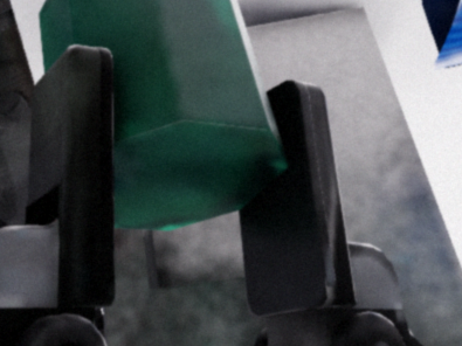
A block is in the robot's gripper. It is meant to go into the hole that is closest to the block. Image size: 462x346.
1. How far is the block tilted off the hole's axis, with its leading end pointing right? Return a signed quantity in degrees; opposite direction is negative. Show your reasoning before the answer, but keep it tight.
Leading end at x=186, y=128
30 mm back along its center line: x=133, y=55
If it were straight, that would be at x=167, y=46
The difference has a component of 35.2 px left
At about 5.79 px/mm, that's 35.2 / 5.79 = 6.1 mm
Its tail end leans asin(6.1 / 30) = 12° that way, so its leading end points right
=> 12
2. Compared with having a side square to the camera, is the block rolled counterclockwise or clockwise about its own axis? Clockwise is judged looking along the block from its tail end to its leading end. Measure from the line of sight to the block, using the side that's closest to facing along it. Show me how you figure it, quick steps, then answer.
Across its leading end, its midline runs from x=144, y=142 to x=228, y=114
Square to the camera, that would run from x=149, y=155 to x=222, y=101
So it's rolled about 21° clockwise
=> Clockwise
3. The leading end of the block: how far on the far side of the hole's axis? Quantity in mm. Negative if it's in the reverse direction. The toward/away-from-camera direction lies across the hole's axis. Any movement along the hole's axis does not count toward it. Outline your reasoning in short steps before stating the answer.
Leading end at x=186, y=128, hole at x=220, y=187
Gap along the axis ≈ 35.1 mm
Pushed straight in, it lands at x=201, y=196
Its miss has a component of 5.3 px toward the camera
Scale that way ≈ 3.9 px/mm
Offset = 5.3 / 3.9 = 1.4 mm
=> -1.4
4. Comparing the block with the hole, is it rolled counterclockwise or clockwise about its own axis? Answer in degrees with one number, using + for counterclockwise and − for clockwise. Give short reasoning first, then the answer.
Across its leading end, its midline runs from x=144, y=142 to x=228, y=114
Matched to the hole, that would run from x=144, y=140 to x=229, y=116
So it's rolled about 3° counterclockwise
=> 3
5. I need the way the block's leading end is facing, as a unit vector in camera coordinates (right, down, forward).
[0.33, 0.55, 0.77]
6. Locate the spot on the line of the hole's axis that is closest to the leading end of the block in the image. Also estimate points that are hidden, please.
x=208, y=118
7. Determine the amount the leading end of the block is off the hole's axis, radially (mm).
5.2
